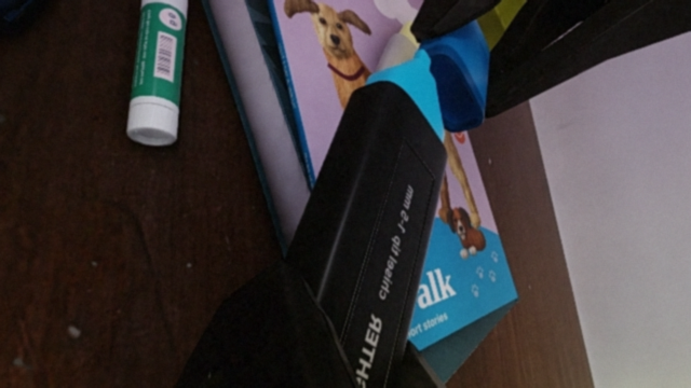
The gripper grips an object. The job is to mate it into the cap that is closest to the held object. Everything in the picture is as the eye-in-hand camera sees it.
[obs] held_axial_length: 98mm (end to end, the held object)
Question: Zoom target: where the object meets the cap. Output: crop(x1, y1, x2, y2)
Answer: crop(320, 0, 540, 220)
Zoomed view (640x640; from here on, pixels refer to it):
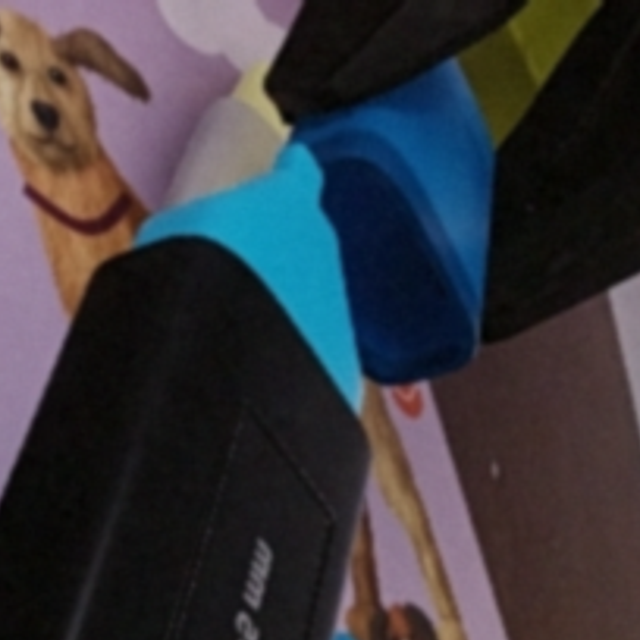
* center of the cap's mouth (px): (372, 280)
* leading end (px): (303, 159)
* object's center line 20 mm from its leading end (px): (252, 326)
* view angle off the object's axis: 39°
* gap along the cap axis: 4.5 mm
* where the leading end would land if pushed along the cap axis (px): (312, 130)
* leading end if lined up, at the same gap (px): (365, 310)
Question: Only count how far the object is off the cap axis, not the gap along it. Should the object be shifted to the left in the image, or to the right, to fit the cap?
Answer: It should be shifted to the right.
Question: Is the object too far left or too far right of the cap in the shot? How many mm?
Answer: Left, 8.9 mm
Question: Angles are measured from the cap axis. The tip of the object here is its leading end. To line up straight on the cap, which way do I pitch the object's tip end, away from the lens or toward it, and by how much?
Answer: Away from the lens, 6°
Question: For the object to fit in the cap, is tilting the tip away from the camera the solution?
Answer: Yes
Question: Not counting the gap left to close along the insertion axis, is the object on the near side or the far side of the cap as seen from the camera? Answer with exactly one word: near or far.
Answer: near
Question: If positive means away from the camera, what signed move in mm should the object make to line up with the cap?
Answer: +14.2 mm
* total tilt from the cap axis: 6°
